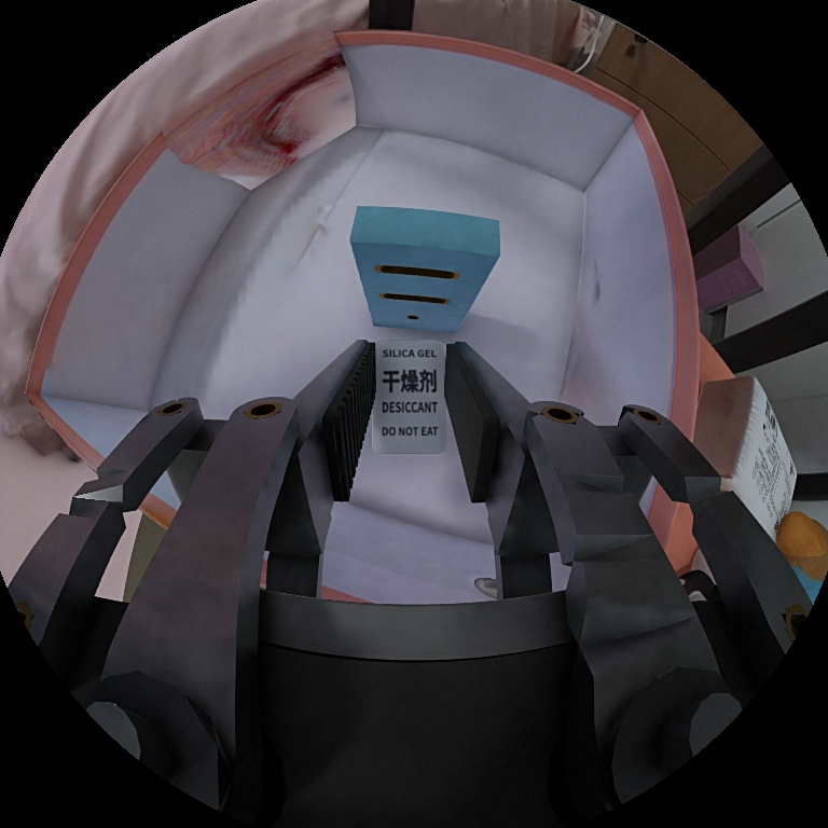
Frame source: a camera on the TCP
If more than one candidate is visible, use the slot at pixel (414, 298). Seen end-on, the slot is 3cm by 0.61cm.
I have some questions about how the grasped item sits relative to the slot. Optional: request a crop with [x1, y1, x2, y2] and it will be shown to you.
[250, 200, 520, 470]
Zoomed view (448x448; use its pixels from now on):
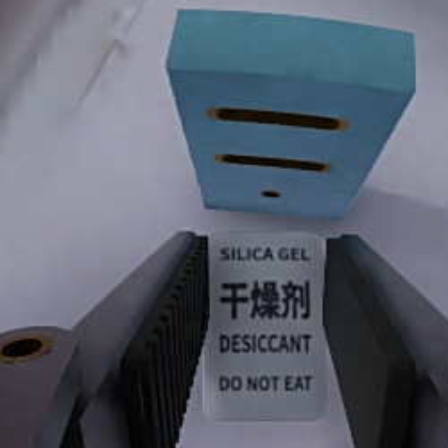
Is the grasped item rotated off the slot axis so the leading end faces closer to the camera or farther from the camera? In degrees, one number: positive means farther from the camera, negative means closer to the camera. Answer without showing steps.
4
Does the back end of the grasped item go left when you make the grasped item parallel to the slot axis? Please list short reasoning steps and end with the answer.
Leading end at [264, 231]
30 mm back along its center line: [265, 355]
If it were straight, that would be at [253, 355]
The difference has a component of 11.7 px right
At about 4.34 px/mm, that's 11.7 / 4.34 = 2.7 mm
Its back end leans asin(2.7 / 30) = 5° that way, so its leading end points left
So: Yes
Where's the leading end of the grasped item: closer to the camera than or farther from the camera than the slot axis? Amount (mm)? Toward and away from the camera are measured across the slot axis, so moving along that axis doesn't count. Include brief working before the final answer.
Leading end at [264, 231], slot at [273, 162]
Gap along the axis ≈ 26.0 mm
Pushed straight in, it lands at [274, 136]
Its miss has a component of 26.4 px closer to the camera
Scale that way ≈ 1.57 px/mm
Offset = 26.4 / 1.57 = 16.8 mm
So: Closer, 16.8 mm
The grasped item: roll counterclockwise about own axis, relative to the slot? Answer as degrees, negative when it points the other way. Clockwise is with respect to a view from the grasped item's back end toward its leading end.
0
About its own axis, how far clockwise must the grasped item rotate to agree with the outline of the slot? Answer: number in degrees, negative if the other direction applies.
0
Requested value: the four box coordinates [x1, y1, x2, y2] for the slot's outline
[221, 155, 325, 170]
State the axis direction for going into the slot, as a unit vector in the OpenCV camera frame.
[0.09, -1.00, 0.05]
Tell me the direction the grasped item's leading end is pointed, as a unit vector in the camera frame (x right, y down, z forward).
[-0.01, -0.99, 0.12]
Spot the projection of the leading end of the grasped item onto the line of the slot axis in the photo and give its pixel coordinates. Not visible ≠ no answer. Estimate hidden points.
[265, 248]
